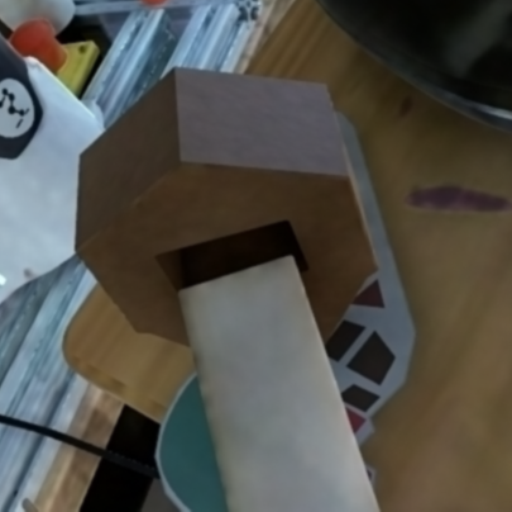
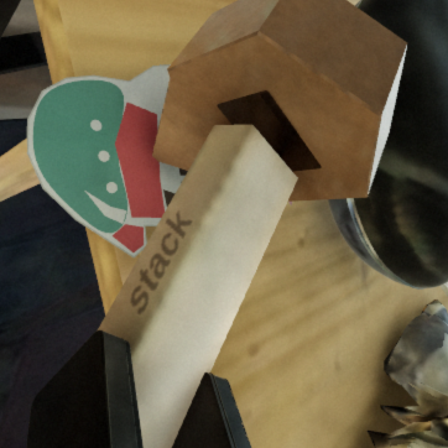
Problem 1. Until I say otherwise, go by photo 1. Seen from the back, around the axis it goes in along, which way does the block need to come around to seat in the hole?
Counterclockwise
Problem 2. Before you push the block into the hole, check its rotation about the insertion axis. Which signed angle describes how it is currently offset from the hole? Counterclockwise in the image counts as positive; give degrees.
-6°
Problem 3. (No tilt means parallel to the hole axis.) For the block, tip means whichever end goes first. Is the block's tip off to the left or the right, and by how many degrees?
The left, 8°
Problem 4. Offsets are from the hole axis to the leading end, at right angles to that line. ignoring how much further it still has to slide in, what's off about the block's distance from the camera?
it's too far
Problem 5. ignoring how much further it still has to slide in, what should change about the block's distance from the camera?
make it closer
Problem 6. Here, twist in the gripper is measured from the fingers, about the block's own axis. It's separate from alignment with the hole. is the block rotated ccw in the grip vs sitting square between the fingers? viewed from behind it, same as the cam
no
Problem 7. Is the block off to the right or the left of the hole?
It's off to the right.
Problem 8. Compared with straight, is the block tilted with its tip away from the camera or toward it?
It's tilted with its tip toward the camera.
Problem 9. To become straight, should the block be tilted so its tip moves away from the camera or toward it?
It should be tilted so its tip moves away from the camera.
